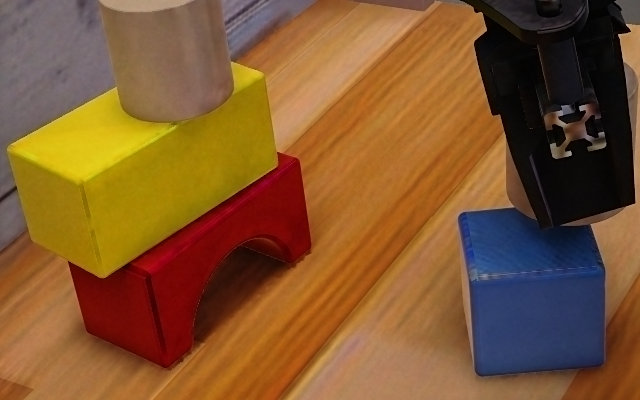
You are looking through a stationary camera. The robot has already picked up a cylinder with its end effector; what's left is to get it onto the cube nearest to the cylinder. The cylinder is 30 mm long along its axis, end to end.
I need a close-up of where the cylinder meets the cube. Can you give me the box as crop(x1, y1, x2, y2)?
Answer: crop(300, 60, 640, 400)
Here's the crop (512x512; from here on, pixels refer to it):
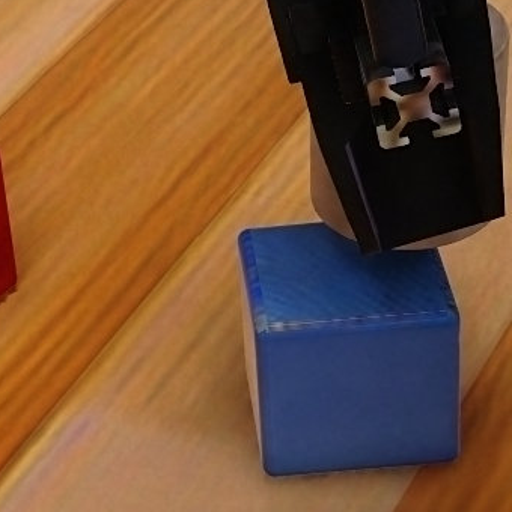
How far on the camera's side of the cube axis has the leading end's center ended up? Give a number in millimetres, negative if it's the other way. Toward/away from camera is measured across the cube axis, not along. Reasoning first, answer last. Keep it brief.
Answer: Leading end at [405, 197], cube at [344, 267]
Gap along the axis ≈ 8.0 mm
Pushed straight on, it lands at [405, 239]
Its miss has a component of 26.2 px away from the camera
Scale that way ≈ 3.65 px/mm
Offset = 26.2 / 3.65 = 7.2 mm
Answer: -7.2
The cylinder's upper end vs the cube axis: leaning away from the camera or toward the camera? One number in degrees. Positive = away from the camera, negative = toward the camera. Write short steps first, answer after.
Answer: If it were straight, the cylinder would be seen about 57° from end-on
It's seen about 56° from end-on
Its upper end leans 57 - 56 = 1° toward the camera, so its leading end points away from the camera
Answer: -1
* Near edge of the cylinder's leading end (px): [407, 252]
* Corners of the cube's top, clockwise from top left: [236, 225], [426, 206], [460, 312], [256, 332]
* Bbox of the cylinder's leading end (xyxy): [310, 146, 501, 252]
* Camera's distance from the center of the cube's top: 32.3 cm
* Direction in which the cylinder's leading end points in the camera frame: [0.09, 0.82, 0.56]
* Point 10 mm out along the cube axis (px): [342, 213]
